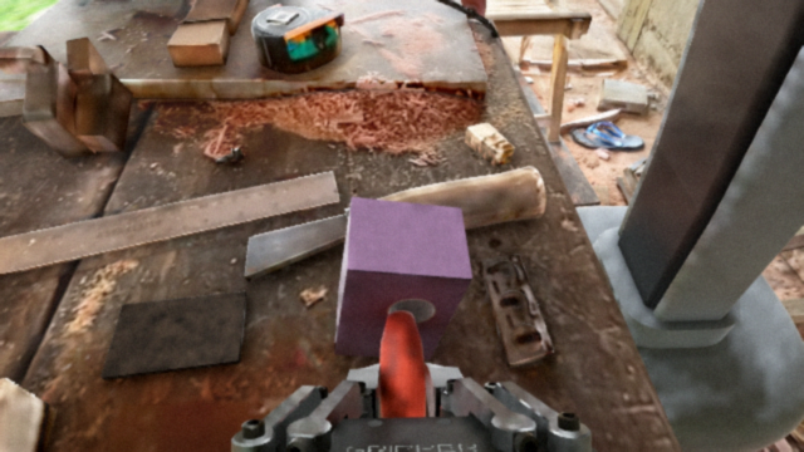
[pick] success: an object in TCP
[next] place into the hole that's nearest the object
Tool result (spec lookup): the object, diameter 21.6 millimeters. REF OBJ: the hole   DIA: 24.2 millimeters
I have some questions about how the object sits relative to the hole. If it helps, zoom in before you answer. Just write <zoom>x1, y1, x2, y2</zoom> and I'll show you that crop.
<zoom>340, 270, 520, 450</zoom>
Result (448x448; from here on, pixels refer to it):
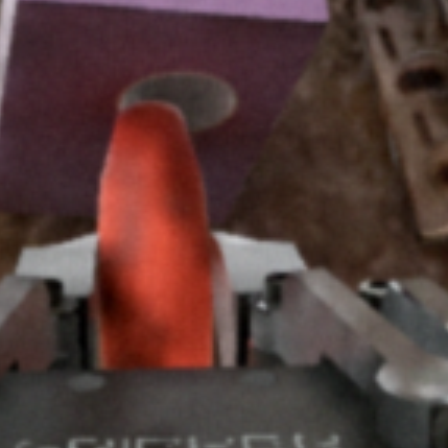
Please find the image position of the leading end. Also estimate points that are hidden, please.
(149, 117)
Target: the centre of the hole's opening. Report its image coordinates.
(177, 104)
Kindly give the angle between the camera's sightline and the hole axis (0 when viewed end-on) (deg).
60 deg
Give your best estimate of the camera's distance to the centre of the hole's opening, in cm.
24.5 cm
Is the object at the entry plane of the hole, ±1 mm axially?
no
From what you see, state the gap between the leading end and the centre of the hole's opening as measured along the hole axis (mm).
2.8 mm
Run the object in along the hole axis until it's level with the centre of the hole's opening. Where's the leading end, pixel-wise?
(149, 105)
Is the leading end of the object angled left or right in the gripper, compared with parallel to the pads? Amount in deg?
0 deg
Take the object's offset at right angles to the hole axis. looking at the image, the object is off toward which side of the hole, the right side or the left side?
the left side
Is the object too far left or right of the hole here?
left
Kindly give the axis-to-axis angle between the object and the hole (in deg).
0 deg
